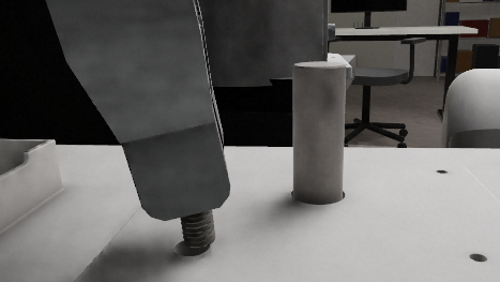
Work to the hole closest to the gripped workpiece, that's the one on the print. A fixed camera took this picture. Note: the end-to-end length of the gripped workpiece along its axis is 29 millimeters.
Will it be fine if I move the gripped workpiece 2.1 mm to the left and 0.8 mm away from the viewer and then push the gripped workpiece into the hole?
Not yet. Tilt the gripped workpiece's top 3° to the right, pivoting on its lower end. Then make that move, and slide it straight in.
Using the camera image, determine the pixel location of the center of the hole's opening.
(191, 246)
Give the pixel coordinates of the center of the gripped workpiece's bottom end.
(199, 240)
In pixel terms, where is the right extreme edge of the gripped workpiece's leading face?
(216, 238)
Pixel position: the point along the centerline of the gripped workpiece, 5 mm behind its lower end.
(197, 222)
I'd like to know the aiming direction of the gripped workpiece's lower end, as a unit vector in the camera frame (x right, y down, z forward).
[0.08, 0.95, 0.31]
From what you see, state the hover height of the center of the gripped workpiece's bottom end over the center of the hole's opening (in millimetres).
1.9
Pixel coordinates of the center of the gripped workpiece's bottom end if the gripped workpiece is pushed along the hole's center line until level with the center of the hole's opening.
(200, 247)
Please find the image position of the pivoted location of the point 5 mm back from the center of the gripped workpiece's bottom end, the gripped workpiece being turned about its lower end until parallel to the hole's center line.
(198, 222)
